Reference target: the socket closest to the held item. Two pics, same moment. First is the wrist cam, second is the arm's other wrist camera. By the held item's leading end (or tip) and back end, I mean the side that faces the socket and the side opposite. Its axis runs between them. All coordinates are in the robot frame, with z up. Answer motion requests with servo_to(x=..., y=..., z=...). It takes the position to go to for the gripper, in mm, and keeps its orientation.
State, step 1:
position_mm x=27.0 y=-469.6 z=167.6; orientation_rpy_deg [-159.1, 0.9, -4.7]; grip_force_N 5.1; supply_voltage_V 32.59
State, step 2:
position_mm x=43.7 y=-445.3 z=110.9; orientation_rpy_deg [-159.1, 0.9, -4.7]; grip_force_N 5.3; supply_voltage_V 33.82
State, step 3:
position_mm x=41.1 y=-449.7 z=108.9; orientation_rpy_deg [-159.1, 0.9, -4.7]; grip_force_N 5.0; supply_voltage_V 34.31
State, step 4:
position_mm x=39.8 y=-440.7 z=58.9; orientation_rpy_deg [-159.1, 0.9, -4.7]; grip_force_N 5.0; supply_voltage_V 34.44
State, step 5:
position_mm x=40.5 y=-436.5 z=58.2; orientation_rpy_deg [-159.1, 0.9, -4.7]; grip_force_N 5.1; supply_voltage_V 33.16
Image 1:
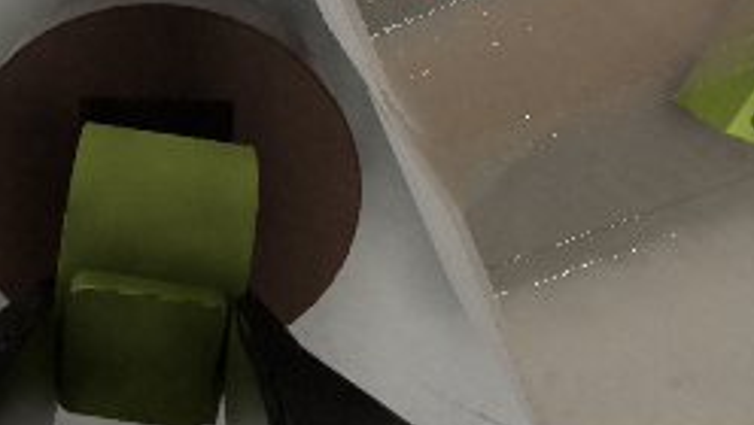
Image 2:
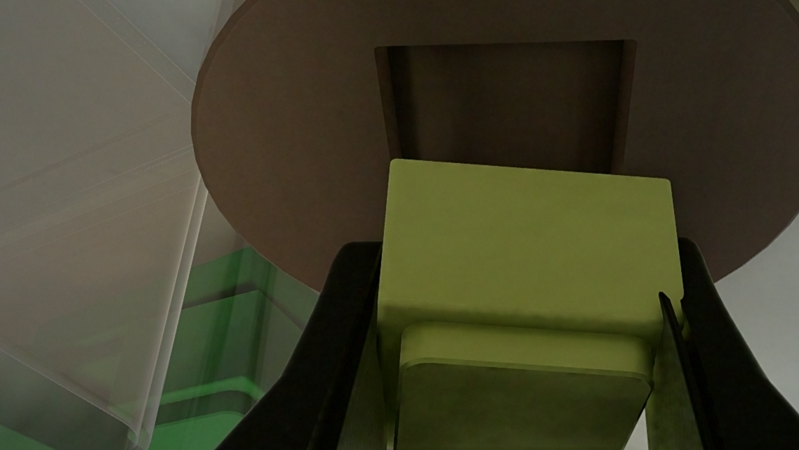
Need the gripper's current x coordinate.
40.5 mm
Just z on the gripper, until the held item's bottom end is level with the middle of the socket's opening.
servo_to(x=40.5, y=-436.5, z=39.6)
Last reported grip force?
5.1 N
